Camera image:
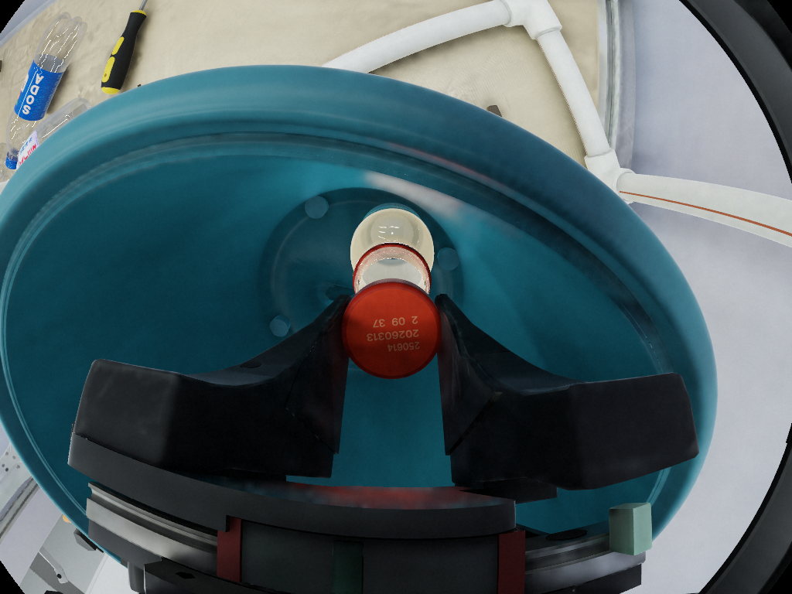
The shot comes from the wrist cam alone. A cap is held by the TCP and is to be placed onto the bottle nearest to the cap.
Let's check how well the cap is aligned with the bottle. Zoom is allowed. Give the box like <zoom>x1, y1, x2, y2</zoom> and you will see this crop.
<zoom>340, 240, 510, 410</zoom>
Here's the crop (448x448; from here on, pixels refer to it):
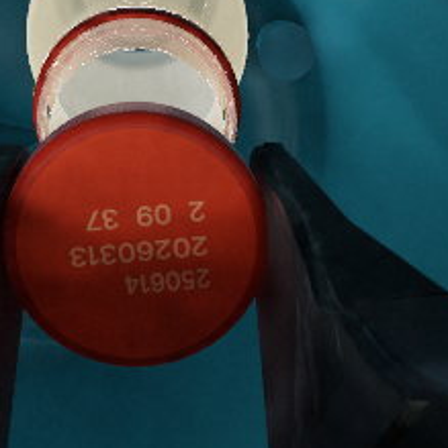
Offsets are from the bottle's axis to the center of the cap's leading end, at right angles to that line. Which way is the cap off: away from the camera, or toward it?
away
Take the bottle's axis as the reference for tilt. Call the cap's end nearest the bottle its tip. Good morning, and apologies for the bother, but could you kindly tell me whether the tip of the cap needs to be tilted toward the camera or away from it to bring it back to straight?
Toward
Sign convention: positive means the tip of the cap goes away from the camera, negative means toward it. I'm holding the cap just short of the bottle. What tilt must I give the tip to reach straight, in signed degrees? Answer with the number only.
-12
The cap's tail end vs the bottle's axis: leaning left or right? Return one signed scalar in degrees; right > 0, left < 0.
0
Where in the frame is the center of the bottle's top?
(136, 133)
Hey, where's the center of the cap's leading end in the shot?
(136, 226)
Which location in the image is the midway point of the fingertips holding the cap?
(139, 134)
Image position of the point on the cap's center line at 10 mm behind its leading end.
(136, 244)
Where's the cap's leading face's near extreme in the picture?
(136, 101)
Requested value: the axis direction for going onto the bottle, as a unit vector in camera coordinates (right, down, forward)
[-0.01, -0.37, 0.93]
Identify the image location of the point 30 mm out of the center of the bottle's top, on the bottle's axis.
(136, 202)
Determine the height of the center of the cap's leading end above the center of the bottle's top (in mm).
26.0 mm
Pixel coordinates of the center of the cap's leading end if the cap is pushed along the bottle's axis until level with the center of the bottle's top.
(136, 163)
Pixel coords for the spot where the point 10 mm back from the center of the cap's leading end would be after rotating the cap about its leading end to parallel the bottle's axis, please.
(136, 257)
